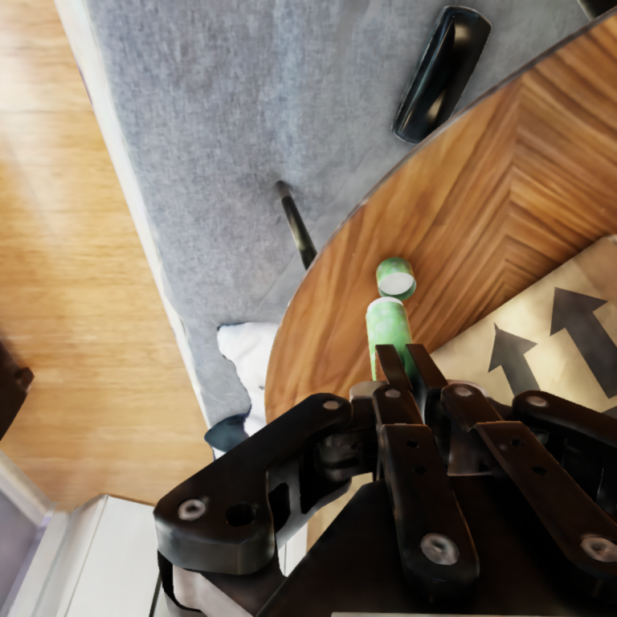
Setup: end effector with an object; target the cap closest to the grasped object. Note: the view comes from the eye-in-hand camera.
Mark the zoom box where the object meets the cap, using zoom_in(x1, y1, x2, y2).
zoom_in(320, 230, 480, 390)
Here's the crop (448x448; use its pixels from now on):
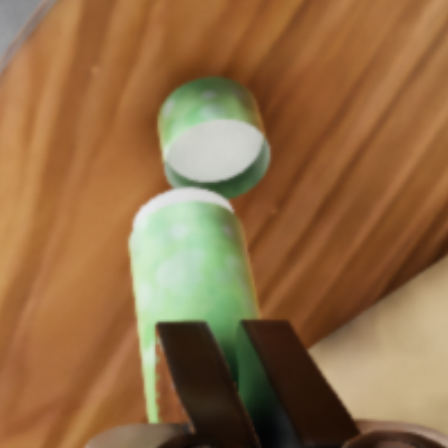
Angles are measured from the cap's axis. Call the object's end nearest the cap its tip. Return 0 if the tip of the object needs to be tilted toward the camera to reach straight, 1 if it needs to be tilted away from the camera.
1
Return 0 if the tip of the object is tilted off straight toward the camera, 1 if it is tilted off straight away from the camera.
0
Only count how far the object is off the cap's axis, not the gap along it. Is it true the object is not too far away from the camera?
Yes
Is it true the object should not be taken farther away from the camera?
No
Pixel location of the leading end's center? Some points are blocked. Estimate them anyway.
(182, 218)
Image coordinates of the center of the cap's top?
(213, 145)
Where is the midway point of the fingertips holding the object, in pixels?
(213, 380)
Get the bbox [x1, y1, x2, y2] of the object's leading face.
[132, 183, 233, 250]
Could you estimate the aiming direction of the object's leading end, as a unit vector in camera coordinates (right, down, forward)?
[0.00, -0.74, 0.67]
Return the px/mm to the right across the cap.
5.8
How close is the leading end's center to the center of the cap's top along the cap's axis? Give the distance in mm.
22.2 mm
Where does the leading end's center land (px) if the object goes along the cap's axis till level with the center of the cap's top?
(168, 135)
